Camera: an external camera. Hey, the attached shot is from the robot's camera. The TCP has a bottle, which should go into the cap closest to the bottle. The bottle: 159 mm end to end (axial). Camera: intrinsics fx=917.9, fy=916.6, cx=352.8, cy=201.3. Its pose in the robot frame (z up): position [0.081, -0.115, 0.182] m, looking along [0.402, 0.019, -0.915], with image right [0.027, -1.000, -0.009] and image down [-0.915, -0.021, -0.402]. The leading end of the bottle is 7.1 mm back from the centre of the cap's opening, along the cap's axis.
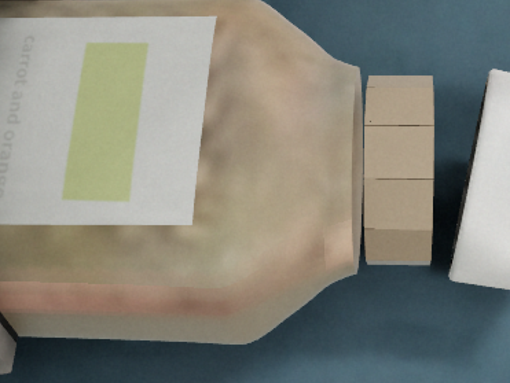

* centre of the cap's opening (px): [468, 175]
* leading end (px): [431, 171]
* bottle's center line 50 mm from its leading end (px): [168, 169]
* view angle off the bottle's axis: 89°
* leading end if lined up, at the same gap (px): [432, 168]
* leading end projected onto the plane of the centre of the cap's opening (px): [468, 178]
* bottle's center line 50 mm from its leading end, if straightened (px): [176, 122]
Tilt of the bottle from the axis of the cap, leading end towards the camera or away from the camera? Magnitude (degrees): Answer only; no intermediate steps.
away, 3°
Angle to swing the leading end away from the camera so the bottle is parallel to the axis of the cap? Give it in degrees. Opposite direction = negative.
-3
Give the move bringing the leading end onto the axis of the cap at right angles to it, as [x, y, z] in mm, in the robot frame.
[3.3, -0.6, -5.2]
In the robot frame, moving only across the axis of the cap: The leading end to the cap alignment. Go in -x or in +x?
+x
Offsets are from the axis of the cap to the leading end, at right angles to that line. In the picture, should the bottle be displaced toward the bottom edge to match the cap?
No
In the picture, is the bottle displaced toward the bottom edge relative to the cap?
Yes
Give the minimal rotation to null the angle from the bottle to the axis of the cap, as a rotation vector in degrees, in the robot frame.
[2, 0, -10]
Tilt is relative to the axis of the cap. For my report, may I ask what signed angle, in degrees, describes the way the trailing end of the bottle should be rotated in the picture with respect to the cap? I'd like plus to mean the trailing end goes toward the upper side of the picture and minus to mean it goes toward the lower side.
+10°
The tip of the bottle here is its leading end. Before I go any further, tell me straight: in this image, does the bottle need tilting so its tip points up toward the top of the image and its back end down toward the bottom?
No
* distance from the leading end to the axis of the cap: 6.2 mm
